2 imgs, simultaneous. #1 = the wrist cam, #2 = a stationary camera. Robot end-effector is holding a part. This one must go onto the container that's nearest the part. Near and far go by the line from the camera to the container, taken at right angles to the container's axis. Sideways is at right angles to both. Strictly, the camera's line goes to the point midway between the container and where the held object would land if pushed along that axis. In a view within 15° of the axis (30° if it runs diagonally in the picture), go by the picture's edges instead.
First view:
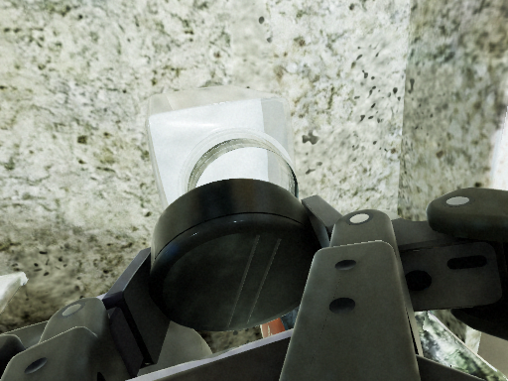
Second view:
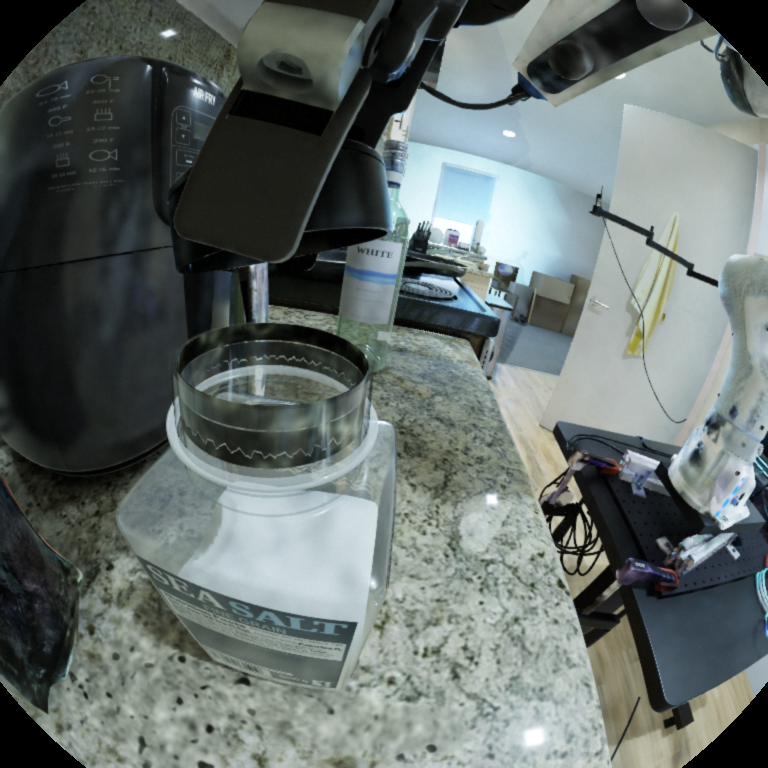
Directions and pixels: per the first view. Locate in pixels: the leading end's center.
[232, 239]
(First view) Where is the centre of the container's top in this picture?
[248, 200]
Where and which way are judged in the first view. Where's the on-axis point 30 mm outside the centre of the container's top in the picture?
[271, 233]
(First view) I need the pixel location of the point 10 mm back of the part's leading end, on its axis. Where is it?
[236, 261]
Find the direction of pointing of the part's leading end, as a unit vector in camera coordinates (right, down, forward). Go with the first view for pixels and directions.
[-0.18, -0.62, 0.76]
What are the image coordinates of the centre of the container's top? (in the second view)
[272, 353]
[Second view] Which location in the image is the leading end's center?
[285, 250]
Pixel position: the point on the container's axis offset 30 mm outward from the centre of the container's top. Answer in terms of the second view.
[282, 224]
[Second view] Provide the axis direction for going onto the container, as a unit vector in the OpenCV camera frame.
[-0.17, 0.88, 0.45]
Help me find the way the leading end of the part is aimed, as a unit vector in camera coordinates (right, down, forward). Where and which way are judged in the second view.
[0.13, 0.94, 0.33]
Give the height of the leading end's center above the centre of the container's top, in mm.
23 mm
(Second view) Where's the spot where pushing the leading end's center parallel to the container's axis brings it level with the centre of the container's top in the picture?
[278, 335]
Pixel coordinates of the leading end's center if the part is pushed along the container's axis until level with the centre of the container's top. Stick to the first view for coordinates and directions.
[220, 213]
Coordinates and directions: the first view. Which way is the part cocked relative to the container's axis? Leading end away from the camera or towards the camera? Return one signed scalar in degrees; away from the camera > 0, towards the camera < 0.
-15
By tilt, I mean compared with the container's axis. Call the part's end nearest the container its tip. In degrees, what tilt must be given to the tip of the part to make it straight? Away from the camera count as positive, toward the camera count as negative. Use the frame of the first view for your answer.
+15°
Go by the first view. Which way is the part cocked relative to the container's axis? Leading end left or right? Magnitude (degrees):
Right, 12°
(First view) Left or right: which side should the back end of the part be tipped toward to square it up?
Right
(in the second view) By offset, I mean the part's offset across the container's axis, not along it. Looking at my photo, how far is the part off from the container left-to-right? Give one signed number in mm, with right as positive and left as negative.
+1 mm
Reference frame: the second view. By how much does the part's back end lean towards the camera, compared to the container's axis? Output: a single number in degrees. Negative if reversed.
-13
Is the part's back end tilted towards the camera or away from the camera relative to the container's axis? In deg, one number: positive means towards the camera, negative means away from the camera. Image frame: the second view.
-13
